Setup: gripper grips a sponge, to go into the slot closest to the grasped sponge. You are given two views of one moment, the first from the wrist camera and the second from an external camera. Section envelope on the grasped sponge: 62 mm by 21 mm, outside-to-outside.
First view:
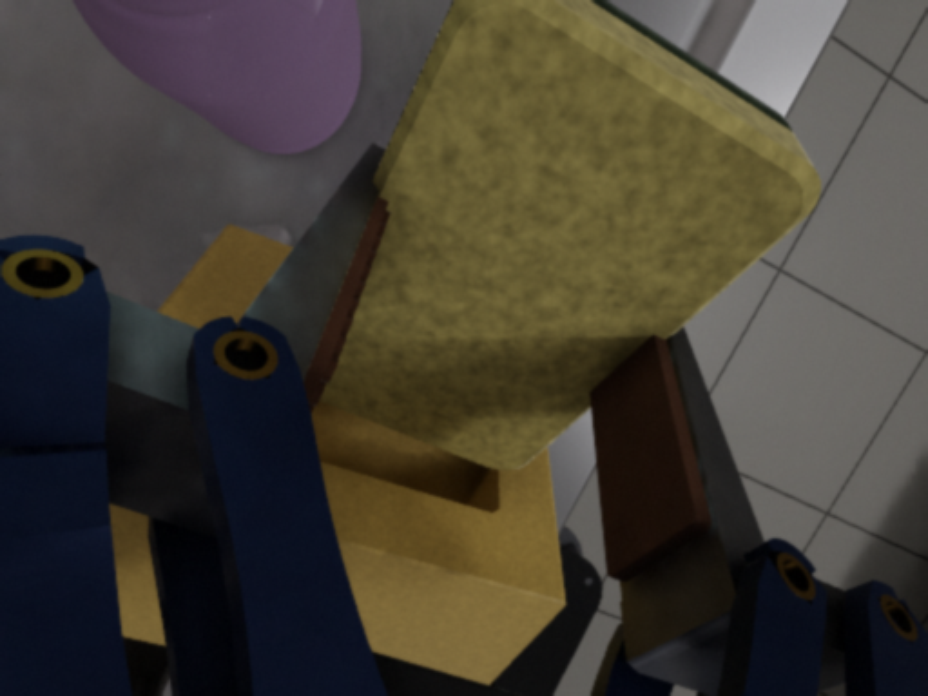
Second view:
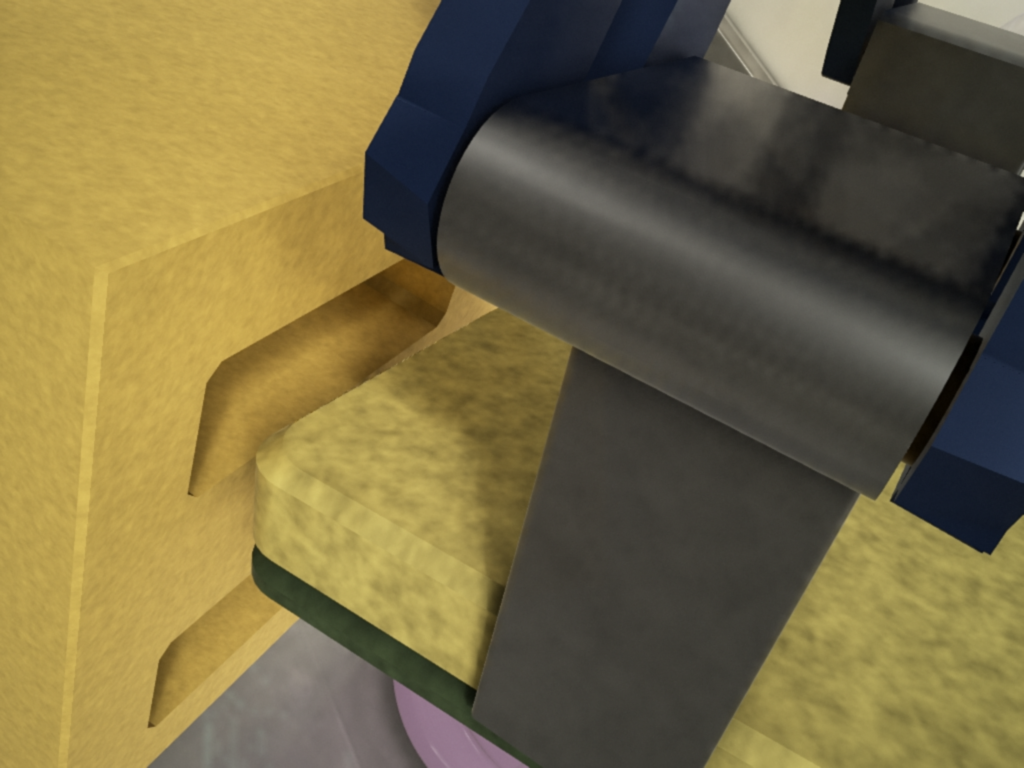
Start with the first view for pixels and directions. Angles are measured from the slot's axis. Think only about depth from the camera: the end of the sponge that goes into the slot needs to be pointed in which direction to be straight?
Toward the camera
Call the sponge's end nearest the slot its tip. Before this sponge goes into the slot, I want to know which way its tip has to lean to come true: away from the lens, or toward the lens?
Toward the lens
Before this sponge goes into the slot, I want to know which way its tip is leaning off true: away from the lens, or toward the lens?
Away from the lens
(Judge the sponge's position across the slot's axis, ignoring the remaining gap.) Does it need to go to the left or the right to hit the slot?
left
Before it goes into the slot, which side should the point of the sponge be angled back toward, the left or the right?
It should be angled back toward the right.
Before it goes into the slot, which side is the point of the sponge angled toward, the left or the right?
It's angled toward the left.
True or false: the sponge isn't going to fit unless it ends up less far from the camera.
True
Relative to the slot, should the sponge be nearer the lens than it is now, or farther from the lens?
Nearer
